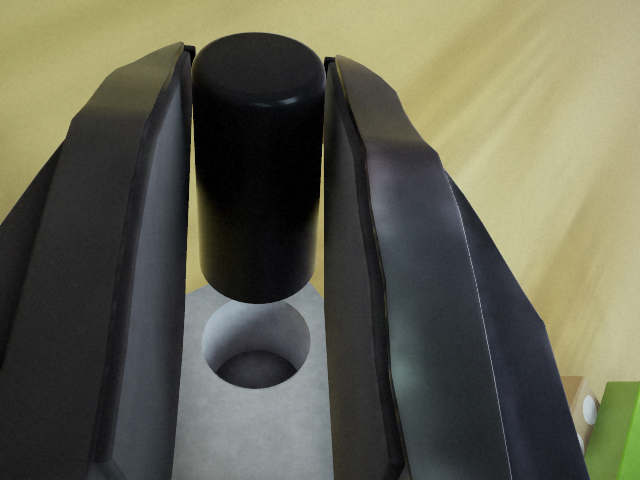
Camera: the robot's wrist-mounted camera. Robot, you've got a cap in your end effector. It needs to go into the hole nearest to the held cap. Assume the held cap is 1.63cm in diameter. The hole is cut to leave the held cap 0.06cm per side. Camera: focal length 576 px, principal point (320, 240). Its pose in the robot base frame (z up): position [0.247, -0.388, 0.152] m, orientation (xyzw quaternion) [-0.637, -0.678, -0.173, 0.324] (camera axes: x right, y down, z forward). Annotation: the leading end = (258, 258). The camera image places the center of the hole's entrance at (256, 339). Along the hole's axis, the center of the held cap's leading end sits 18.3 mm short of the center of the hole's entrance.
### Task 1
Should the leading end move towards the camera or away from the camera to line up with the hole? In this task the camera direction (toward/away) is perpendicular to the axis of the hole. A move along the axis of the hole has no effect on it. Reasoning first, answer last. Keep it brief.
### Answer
Leading end at (258, 258), hole at (256, 339)
Gap along the axis ≈ 18.3 mm
Pushed straight in, it lands at (258, 328)
Its miss has a component of 10.1 px away from the camera
Scale that way ≈ 5.28 px/mm
Offset = 10.1 / 5.28 = 1.9 mm
Answer: Towards

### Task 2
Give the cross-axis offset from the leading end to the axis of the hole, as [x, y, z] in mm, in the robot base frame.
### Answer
[1.7, -0.8, 0.6]

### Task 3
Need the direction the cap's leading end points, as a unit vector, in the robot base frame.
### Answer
[0.50, 0.50, -0.71]

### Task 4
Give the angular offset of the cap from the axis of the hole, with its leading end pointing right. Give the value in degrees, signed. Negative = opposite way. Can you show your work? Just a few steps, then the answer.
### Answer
Leading end at (258, 258)
30 mm back along its center line: (259, 66)
If it were straight, that would be at (259, 70)
The difference has a component of 0.0 px right
At about 9.9 px/mm, that's 0.0 / 9.9 = 0.0 mm
Its tail end leans asin(0.0 / 30) = 0° that way
Answer: 0

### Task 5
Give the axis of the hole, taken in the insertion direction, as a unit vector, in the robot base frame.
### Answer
[0.48, 0.51, -0.72]

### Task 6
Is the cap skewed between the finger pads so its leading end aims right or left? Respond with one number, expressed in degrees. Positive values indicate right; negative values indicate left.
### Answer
1

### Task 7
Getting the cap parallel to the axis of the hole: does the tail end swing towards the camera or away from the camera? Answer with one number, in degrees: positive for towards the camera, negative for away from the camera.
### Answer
1

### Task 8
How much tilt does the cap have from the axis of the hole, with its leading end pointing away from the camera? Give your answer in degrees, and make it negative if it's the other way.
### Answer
-1
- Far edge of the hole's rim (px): (256, 294)
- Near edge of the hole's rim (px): (256, 388)
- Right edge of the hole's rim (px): (310, 338)
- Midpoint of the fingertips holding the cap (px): (259, 68)
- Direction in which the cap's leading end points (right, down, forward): [-0.08, 0.67, 0.73]
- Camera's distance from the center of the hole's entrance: 9.5 cm
